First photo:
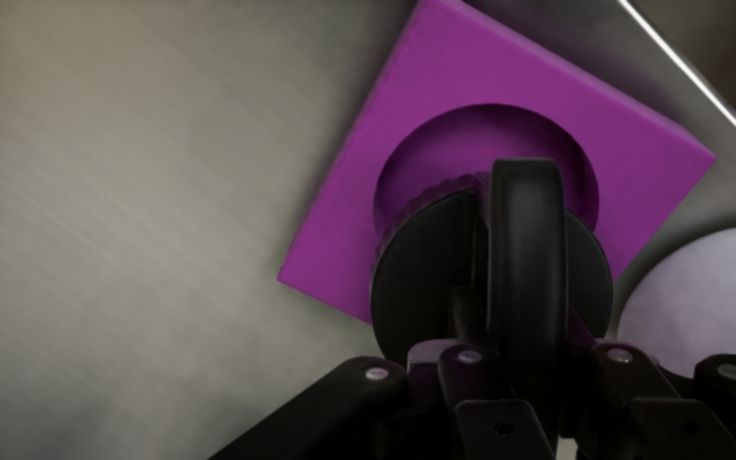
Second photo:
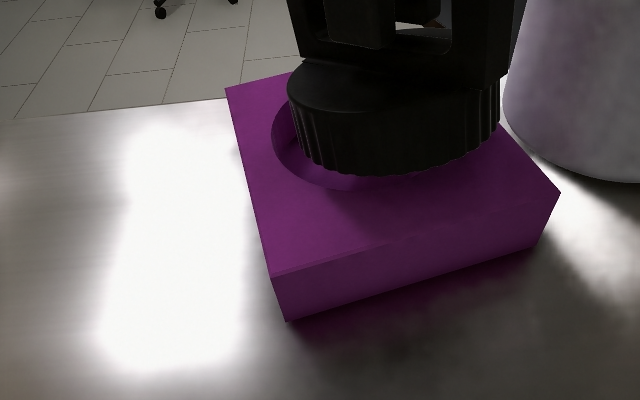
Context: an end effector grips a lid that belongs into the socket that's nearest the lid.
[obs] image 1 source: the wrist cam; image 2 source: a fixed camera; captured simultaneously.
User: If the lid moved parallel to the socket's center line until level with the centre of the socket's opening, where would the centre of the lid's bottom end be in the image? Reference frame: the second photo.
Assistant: [393, 145]

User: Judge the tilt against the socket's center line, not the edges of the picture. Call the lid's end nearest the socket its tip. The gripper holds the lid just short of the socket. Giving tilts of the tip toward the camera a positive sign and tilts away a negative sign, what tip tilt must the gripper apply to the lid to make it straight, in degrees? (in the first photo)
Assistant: +12°

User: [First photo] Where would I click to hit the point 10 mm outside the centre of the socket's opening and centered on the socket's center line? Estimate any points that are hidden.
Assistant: [486, 227]

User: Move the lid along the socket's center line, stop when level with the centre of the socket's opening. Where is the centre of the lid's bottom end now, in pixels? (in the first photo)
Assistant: [478, 263]

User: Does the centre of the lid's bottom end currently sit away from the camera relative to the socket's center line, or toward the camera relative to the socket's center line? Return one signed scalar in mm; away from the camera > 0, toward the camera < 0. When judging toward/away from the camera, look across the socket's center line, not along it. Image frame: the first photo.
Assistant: 18

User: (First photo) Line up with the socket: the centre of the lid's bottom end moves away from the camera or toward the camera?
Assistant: Toward

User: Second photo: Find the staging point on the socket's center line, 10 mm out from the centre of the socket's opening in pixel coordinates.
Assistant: [357, 103]

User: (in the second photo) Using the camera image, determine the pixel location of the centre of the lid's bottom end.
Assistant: [394, 121]

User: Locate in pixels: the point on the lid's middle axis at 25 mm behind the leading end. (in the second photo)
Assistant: [386, 52]

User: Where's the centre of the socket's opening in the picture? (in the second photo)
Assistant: [358, 124]

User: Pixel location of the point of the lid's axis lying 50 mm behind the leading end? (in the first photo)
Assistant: [513, 349]

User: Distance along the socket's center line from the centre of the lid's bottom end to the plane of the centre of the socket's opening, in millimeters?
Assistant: 12 mm

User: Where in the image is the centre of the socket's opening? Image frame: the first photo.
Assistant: [484, 212]

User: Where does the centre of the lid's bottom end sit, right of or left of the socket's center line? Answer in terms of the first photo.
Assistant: Left

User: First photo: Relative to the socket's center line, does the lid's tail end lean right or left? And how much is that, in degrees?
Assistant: Right, 6°

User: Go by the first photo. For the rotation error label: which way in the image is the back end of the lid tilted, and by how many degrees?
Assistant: Right, 6°

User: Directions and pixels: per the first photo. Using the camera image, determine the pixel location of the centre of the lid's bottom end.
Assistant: [480, 282]

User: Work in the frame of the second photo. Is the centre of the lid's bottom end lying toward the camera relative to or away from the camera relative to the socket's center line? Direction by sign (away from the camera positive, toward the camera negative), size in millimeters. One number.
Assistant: -13

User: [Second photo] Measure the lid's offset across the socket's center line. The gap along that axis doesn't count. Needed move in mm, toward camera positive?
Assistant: -13 mm
